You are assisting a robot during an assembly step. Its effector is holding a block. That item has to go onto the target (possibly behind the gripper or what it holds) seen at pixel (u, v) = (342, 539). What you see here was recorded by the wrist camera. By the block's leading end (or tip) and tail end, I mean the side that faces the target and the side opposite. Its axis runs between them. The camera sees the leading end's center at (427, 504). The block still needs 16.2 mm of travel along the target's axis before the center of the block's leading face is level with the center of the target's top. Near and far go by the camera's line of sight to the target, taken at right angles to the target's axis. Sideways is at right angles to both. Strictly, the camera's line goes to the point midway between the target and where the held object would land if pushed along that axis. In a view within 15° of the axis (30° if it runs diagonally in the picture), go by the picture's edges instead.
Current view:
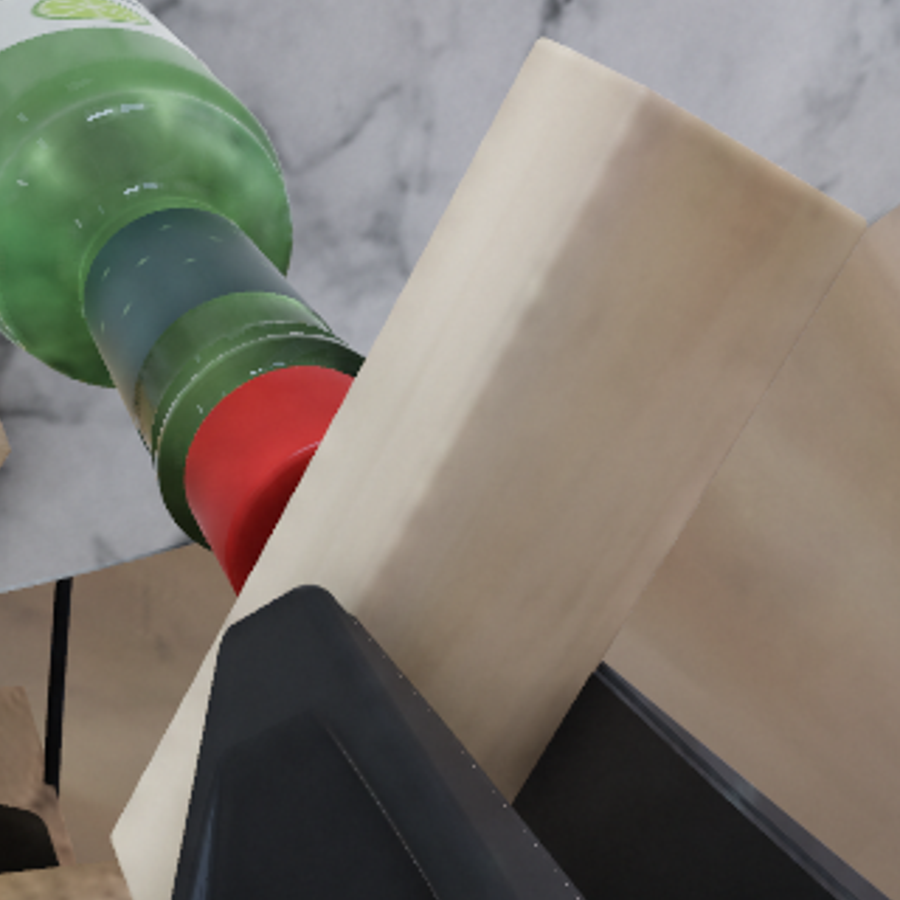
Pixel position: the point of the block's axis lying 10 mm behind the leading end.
(480, 567)
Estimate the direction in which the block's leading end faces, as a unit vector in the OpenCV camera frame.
[-0.43, -0.46, 0.78]
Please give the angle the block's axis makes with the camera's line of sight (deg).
39.9°
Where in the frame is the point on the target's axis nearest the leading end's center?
(407, 635)
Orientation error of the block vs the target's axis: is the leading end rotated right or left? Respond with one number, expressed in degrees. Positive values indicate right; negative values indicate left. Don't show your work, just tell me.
-1.2
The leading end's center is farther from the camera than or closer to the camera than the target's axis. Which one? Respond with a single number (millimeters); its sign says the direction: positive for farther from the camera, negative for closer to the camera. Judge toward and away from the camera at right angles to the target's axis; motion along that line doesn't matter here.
-10.8
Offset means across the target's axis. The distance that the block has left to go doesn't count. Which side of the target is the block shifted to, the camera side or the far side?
The camera side, 10.8 mm.
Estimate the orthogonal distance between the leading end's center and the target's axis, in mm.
13.5 mm
